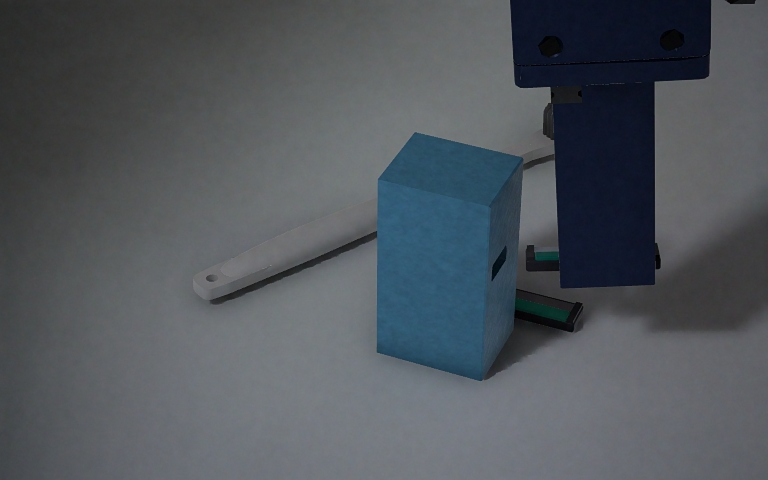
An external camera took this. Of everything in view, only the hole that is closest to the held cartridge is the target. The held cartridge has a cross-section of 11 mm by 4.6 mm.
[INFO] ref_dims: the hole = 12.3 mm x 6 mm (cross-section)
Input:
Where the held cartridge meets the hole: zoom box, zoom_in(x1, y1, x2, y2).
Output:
zoom_in(470, 200, 580, 310)
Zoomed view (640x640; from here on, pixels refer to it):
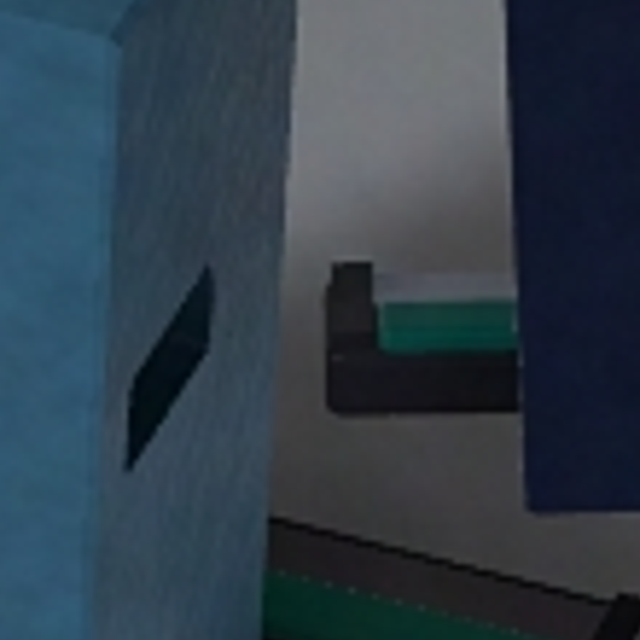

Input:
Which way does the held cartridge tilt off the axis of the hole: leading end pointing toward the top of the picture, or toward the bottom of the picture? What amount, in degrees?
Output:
15° down

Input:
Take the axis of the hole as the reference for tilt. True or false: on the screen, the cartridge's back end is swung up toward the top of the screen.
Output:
True

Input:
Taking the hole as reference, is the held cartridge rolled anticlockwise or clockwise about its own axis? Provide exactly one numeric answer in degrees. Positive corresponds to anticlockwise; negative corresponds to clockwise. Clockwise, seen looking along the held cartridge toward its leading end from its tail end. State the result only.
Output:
-15

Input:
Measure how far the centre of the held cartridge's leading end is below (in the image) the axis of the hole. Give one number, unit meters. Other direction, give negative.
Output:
-0.0031

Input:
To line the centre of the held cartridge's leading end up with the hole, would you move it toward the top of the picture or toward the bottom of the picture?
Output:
Down

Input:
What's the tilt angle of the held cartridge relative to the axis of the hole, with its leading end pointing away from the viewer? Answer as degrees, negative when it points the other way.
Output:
-14

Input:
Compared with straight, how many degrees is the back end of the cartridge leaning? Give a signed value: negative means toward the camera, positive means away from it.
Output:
+14°

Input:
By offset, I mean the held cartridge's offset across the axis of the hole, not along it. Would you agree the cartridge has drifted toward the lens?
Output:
No

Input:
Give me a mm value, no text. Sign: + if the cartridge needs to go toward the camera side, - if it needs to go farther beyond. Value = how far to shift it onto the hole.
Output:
2.9

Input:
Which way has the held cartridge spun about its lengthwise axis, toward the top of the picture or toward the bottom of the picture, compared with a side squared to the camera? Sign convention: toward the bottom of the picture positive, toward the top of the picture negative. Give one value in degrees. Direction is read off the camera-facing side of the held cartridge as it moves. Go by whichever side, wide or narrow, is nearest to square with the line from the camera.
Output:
+21

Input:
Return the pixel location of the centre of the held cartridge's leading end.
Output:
(323, 340)

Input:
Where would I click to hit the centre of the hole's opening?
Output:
(170, 366)

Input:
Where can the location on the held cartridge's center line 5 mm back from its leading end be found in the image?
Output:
(424, 338)

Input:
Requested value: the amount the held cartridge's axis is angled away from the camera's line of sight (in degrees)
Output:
90

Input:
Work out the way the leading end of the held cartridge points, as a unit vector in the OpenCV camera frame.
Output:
[-1.00, 0.02, 0.08]

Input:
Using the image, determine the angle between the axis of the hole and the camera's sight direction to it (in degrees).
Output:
75

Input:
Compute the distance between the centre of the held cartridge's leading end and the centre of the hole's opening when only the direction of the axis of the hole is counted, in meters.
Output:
0.0065

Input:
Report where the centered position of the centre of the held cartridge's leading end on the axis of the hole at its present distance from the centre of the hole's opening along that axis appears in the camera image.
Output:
(293, 397)

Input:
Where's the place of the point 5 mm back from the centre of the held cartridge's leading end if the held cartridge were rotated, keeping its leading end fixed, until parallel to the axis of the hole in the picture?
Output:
(418, 364)

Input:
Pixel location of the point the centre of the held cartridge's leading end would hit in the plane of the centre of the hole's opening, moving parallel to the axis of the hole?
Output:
(200, 308)
